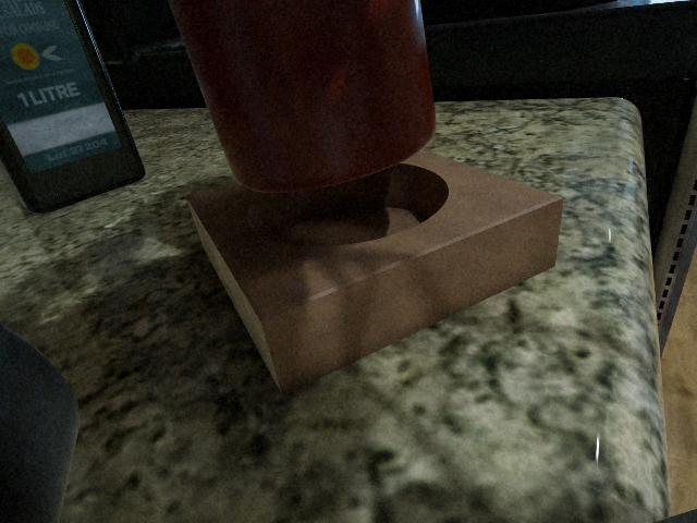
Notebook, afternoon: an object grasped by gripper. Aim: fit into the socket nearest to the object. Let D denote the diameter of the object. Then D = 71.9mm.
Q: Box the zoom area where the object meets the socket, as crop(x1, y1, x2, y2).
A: crop(160, 0, 540, 380)
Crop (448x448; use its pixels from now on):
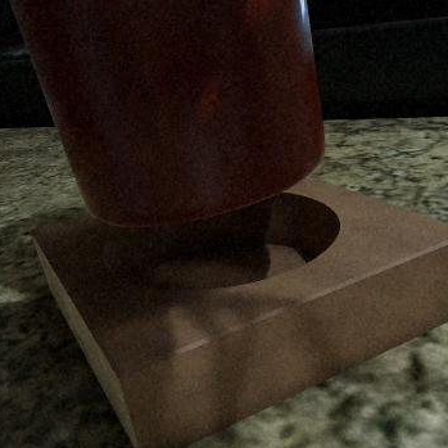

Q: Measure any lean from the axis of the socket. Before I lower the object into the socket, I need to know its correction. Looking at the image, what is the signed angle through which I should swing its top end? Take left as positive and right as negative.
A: -5.4°

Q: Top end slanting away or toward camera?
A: away

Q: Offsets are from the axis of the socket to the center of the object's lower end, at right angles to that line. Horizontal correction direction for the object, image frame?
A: right

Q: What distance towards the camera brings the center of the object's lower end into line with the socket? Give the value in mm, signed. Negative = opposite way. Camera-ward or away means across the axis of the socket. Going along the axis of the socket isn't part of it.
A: 2.8

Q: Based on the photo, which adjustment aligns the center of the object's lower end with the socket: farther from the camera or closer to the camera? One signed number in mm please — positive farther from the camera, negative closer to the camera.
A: -2.8
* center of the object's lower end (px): x=206, y=184
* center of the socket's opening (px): x=219, y=231
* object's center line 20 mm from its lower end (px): x=189, y=116
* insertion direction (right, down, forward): [0.13, 0.85, 0.51]
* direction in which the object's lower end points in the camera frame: [0.23, 0.86, 0.46]
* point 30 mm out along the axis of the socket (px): x=205, y=132
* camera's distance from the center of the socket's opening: 16.3 cm
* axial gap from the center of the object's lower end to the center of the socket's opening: 14.4 mm
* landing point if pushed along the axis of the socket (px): x=213, y=228
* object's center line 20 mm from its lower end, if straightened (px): x=196, y=115
